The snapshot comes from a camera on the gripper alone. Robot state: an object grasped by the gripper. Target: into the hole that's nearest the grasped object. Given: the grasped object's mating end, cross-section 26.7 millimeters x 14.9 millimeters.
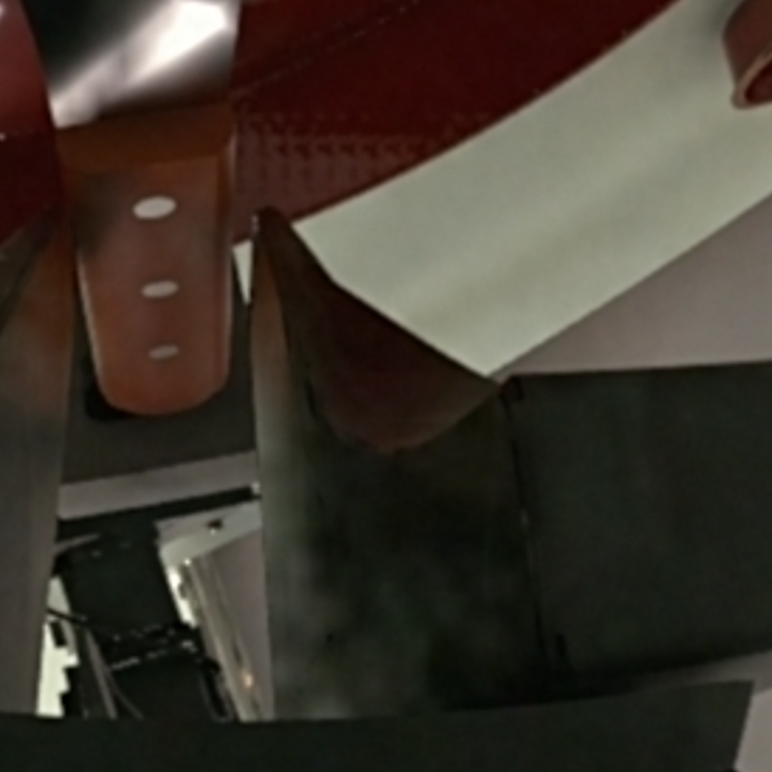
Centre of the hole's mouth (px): (141, 378)
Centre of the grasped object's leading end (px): (163, 380)
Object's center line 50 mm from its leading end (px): (156, 298)
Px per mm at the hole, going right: 4.4
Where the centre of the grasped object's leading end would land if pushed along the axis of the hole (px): (163, 391)
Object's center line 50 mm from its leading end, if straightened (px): (159, 298)
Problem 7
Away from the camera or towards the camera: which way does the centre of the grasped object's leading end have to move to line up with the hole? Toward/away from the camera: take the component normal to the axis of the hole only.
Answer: Away
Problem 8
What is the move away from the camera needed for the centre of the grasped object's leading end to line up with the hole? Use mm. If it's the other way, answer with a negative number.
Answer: 3
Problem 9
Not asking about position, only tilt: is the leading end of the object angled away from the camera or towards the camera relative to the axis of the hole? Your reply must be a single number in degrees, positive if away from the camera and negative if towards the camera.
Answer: 0
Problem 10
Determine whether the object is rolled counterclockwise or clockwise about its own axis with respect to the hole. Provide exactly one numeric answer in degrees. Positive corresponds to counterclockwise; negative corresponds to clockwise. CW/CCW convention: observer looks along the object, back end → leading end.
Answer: -2
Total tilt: 1°
